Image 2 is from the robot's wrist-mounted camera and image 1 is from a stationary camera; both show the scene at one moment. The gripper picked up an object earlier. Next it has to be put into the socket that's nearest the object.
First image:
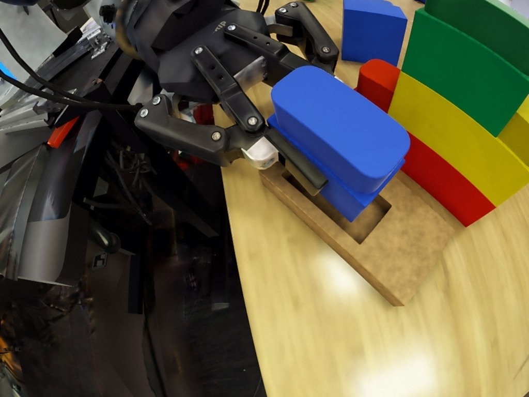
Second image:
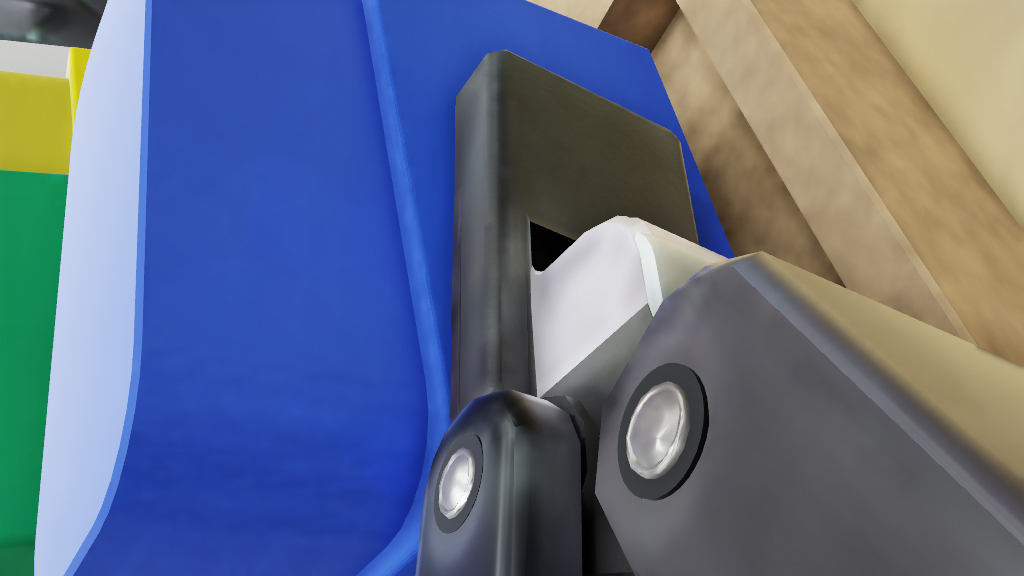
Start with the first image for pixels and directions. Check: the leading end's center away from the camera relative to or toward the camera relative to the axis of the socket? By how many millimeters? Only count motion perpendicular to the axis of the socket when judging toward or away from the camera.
away, 9.8 mm
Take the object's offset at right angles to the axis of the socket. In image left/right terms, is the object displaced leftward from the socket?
Yes
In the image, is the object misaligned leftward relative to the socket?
Yes
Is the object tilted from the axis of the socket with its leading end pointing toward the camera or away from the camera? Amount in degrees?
away, 9.3°
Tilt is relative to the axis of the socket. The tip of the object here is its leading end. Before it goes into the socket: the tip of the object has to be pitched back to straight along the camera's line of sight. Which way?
Toward the lens
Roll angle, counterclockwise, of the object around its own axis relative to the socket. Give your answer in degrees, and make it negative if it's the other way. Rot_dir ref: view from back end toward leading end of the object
-1.5
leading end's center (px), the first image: (330, 168)
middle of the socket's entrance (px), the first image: (336, 189)
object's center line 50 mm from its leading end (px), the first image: (337, 123)
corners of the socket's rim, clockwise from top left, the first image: (280, 175), (315, 144), (392, 205), (359, 245)
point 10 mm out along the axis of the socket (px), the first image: (338, 182)
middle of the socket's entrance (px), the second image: (673, 232)
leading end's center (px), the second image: (640, 331)
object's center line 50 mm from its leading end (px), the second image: (195, 240)
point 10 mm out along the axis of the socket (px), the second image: (603, 227)
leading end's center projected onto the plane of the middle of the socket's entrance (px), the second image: (684, 331)
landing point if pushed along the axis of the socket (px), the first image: (329, 174)
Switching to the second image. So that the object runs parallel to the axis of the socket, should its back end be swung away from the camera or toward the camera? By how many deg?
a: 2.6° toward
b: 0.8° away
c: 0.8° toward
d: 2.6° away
d
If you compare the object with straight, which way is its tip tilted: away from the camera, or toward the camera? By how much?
Away from the camera, 2.6 degrees
